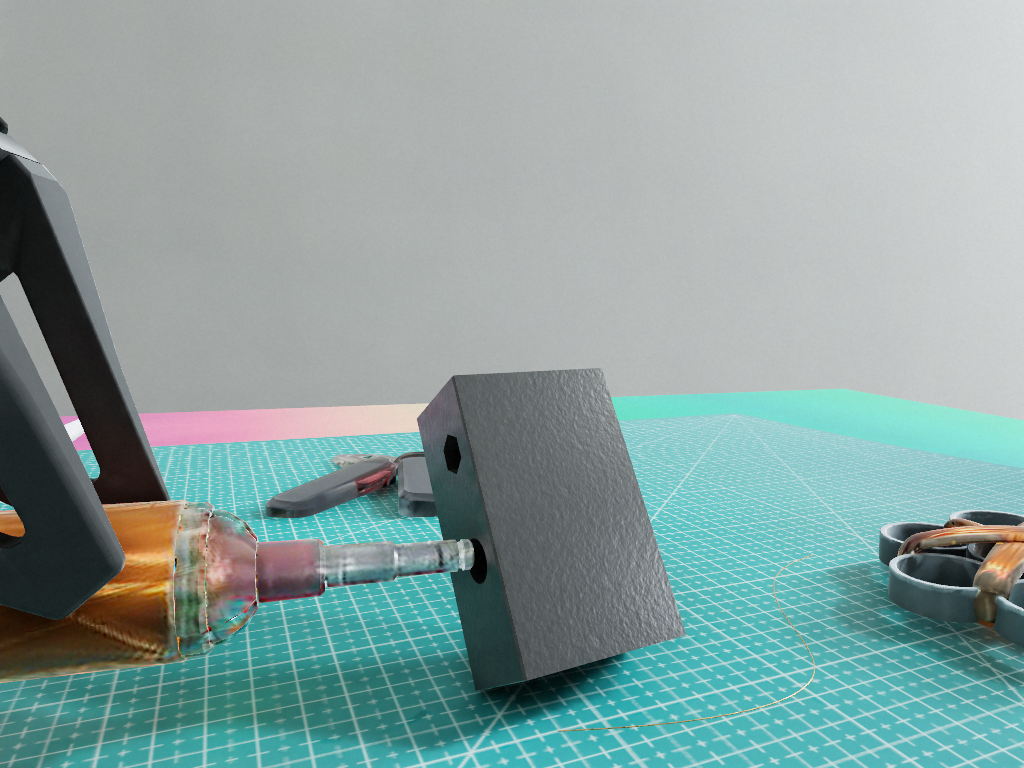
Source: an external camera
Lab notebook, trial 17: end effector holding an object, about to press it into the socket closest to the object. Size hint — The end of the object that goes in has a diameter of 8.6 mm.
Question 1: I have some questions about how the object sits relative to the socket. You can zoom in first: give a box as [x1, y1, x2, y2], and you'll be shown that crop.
[330, 440, 520, 630]
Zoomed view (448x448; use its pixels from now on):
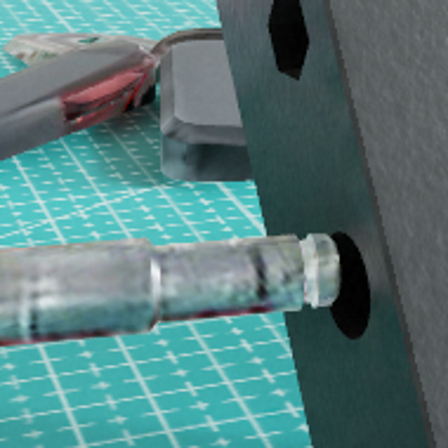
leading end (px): (334, 268)
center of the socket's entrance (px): (346, 285)
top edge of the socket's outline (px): (337, 231)
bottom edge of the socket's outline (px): (355, 339)
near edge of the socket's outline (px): (368, 281)
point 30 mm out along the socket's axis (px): (37, 343)
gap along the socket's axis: 1.3 mm
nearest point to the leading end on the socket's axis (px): (333, 287)
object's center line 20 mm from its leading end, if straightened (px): (132, 305)
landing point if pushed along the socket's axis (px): (347, 266)
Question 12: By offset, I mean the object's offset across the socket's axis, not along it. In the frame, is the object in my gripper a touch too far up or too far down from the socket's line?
up
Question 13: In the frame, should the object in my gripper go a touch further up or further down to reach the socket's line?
down
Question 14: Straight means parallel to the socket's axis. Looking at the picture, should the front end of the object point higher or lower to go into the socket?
higher
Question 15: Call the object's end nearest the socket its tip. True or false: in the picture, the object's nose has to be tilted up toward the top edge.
True
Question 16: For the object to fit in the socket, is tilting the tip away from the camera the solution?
Yes
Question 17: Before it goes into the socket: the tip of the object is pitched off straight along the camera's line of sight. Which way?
Toward the lens
